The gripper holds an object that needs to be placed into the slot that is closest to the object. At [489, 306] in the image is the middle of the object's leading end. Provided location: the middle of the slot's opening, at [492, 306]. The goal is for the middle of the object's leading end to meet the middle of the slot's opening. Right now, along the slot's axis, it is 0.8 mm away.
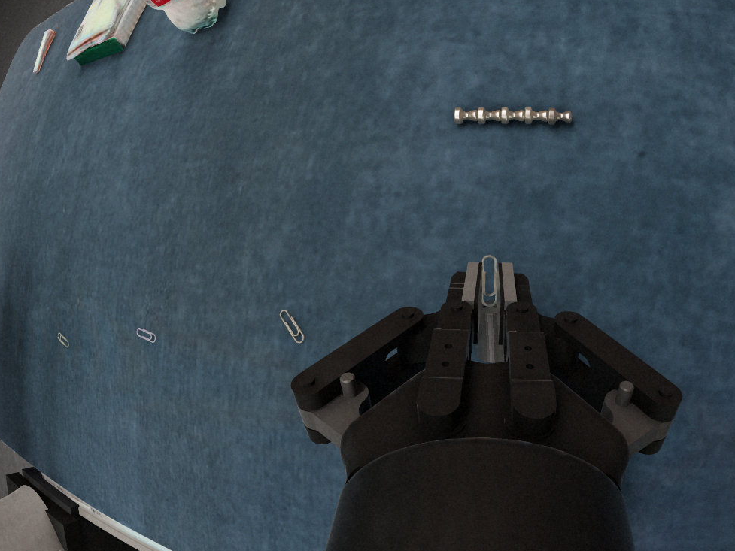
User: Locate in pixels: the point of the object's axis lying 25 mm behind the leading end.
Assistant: [490, 261]
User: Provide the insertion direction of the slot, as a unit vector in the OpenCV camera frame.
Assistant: [0.06, 0.92, 0.39]
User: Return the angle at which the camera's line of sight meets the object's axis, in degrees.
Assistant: 57°
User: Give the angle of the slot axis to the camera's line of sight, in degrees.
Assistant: 68°
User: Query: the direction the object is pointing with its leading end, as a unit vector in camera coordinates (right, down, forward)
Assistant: [0.00, 0.83, 0.56]
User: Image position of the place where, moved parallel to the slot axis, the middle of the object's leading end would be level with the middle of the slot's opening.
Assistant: [489, 307]
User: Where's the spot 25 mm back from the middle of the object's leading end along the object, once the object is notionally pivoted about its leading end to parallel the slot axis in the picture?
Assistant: [486, 258]
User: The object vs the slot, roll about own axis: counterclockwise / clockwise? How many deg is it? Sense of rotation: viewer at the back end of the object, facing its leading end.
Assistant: Can't tell exactly from this view: somewhere between 6° clockwise and 23° counterclockwise. A closer look or another angle would help.
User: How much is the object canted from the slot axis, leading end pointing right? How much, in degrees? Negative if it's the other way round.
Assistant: -4
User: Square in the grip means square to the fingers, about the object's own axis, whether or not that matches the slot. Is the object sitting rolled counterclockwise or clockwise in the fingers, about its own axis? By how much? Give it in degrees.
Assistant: Can't tell exactly from this view: somewhere between 17° clockwise and 12° counterclockwise. I'd look again from closer, or from another side.
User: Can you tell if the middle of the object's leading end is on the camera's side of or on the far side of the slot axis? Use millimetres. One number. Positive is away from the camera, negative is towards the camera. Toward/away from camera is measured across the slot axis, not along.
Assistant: -1.5
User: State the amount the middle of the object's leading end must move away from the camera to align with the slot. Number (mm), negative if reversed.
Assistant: 1.5
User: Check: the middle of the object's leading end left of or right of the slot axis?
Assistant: left
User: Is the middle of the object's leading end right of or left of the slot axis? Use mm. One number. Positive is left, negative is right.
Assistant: 1.6
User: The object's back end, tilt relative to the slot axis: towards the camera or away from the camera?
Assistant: towards
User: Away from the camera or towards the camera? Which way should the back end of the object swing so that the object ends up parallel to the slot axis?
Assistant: away
